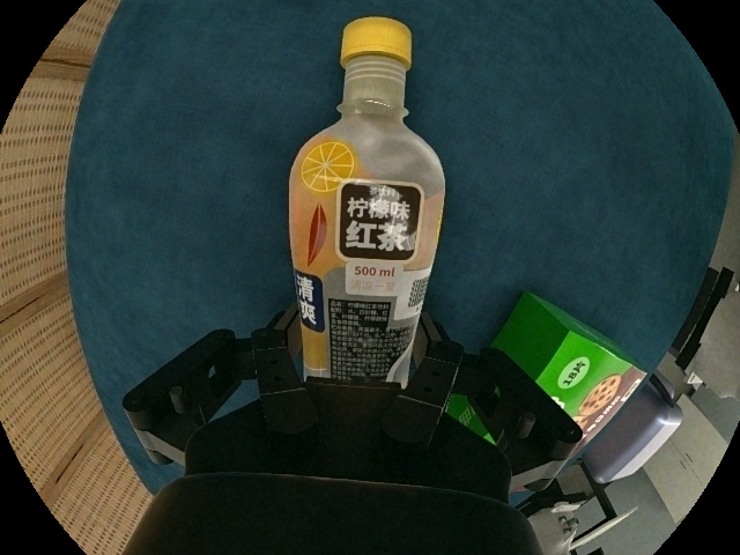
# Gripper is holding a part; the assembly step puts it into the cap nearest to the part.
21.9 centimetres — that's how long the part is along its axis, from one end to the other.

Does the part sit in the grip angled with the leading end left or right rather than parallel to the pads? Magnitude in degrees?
0.3 degrees left
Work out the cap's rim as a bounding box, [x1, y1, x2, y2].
[345, 52, 405, 75]
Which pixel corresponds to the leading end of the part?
(375, 68)
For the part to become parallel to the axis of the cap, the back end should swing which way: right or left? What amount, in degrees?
1.1 degrees right
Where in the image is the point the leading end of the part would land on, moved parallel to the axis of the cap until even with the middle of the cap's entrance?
(376, 63)
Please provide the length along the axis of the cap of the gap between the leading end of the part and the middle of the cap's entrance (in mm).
2.4
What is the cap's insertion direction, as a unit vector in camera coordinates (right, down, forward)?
[0.05, -0.93, -0.36]
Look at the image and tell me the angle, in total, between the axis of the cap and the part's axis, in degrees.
1.6
